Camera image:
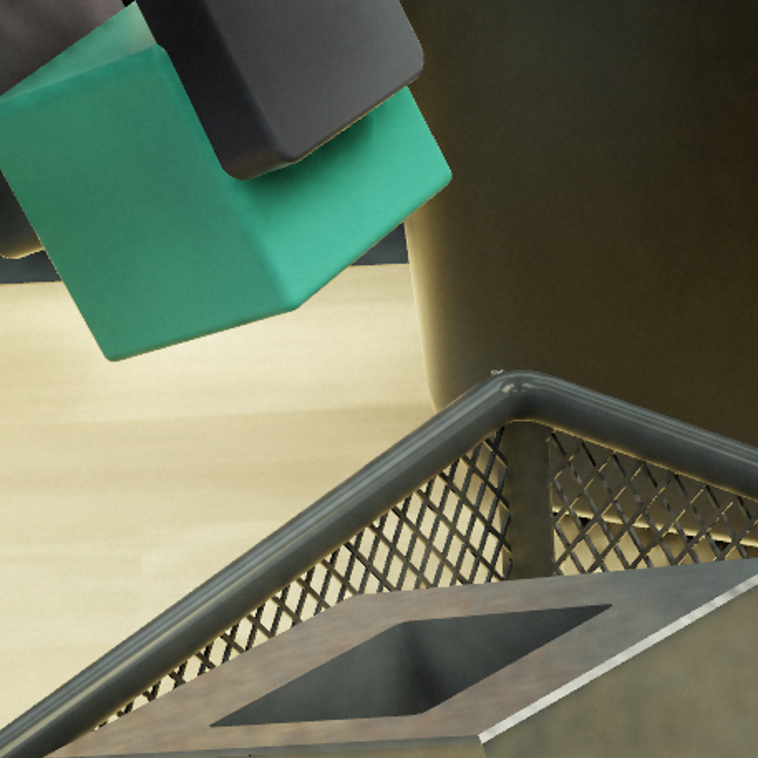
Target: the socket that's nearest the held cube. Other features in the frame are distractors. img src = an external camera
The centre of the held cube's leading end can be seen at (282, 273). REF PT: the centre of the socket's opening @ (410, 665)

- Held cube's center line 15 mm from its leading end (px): (201, 125)
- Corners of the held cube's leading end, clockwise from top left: (104, 368), (268, 237), (461, 177), (296, 313)
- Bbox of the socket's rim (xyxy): [203, 603, 619, 728]
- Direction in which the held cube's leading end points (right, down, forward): [0.47, 0.84, 0.27]
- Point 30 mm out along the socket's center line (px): (311, 344)
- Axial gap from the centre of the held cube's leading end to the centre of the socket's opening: 3.57 cm
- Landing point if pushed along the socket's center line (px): (398, 650)
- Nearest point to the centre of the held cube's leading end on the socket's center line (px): (292, 281)
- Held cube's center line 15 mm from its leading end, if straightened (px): (231, 111)
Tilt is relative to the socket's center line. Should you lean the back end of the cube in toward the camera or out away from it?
away
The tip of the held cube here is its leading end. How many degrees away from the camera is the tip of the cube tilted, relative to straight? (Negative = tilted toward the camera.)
5°
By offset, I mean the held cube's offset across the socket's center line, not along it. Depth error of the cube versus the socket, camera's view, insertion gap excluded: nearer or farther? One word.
farther
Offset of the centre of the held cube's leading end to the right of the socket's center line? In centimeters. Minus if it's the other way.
-0.07
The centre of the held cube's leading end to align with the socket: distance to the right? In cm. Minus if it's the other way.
+0.07
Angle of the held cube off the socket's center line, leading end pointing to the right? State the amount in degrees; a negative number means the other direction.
+11
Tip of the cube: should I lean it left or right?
Left.
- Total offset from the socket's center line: 0.76 cm
